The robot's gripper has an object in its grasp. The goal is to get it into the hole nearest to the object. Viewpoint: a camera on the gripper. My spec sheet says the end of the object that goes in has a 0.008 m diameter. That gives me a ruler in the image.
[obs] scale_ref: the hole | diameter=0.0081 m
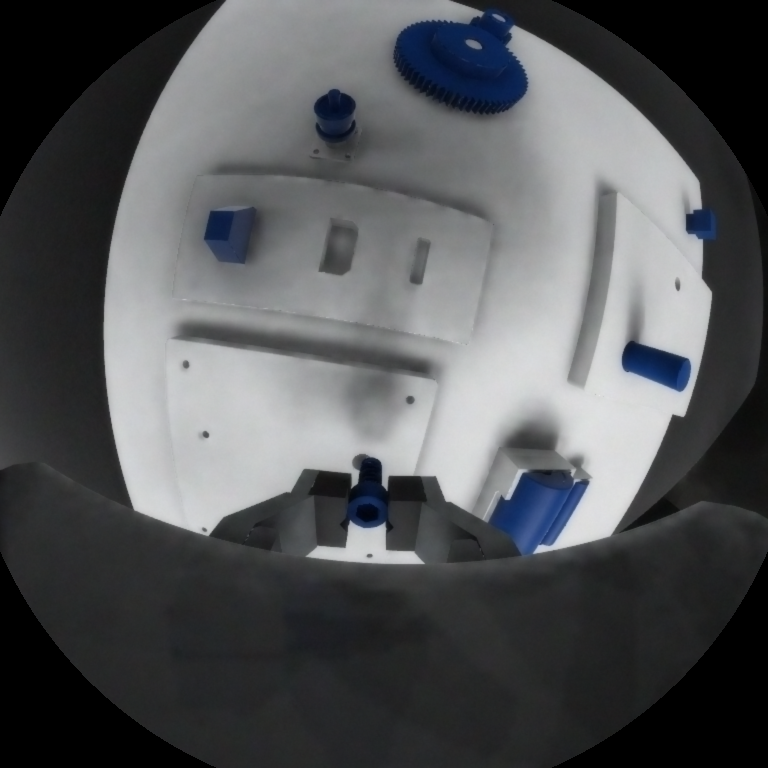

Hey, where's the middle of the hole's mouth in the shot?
(362,462)

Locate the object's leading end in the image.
(371,465)

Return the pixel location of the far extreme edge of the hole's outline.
(363,470)

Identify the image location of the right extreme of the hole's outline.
(372,461)

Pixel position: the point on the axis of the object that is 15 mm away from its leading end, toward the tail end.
(369,488)

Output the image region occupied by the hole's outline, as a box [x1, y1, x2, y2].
[352, 454, 371, 470]

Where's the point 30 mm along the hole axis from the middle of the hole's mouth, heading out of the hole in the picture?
(367,511)

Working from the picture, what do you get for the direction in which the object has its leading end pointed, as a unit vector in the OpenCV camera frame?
[0.00, -0.23, 0.97]

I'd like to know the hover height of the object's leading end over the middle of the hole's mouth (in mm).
10.1

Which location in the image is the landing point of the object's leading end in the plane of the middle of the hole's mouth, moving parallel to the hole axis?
(369,452)

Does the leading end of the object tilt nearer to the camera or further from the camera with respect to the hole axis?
Further

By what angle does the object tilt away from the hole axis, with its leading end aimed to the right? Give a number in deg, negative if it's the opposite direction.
+6

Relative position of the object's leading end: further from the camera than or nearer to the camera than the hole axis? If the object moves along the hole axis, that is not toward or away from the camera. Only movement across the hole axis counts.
Nearer

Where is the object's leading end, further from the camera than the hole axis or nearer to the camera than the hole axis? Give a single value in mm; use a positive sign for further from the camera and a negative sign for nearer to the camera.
-4.6
